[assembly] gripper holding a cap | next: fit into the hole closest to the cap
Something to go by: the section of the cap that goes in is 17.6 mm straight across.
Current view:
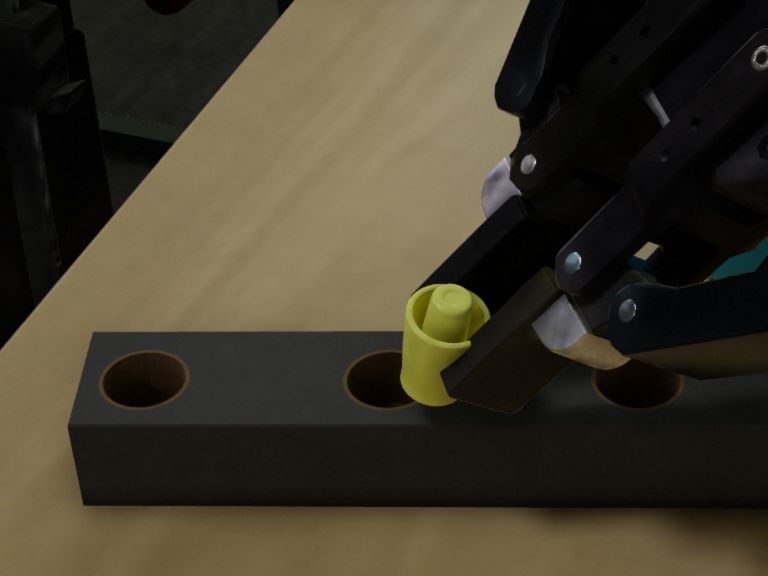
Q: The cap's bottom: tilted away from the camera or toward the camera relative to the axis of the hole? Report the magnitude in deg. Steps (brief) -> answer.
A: If it were straight, the cap would be seen about 49° from end-on
It's seen about 40° from end-on
Its upper end leans 49 - 40 = 9° toward the camera, so its bottom points away from the camera
=> Away, 9°
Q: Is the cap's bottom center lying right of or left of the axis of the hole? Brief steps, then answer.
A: Bottom at [432, 380], hole at [388, 379]
Gap along the axis ≈ 8.9 mm
Pushed straight in, it lands at [433, 410]
Its miss has a component of 43.6 px right
Scale that way ≈ 4.35 px/mm
Offset = 43.6 / 4.35 = 10.0 mm
=> Right
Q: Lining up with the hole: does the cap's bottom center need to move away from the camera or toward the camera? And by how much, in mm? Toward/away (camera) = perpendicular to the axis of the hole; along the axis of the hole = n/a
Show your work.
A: Bottom at [432, 380], hole at [388, 379]
Gap along the axis ≈ 8.9 mm
Pushed straight in, it lands at [433, 410]
Its miss has a component of 32.5 px toward the camera
Scale that way ≈ 2.9 px/mm
Offset = 32.5 / 2.9 = 11.2 mm
=> Away, 11.2 mm
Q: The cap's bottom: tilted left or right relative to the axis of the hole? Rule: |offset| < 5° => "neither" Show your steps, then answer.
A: Bottom at [432, 380]
20 mm back along its center line: [446, 322]
If it were straight, that would be at [430, 311]
The difference has a component of 15.8 px right
At about 4.61 px/mm, that's 15.8 / 4.61 = 3.4 mm
Its upper end leans asin(3.4 / 20) = 10° that way, so its bottom points left
=> Left
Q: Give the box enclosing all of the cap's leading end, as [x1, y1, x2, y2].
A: [400, 355, 465, 406]
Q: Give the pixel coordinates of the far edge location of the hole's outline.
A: [388, 352]
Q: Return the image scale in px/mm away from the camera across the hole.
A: 2.8
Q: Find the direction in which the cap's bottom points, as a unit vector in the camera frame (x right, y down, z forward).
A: [-0.13, 0.66, 0.73]
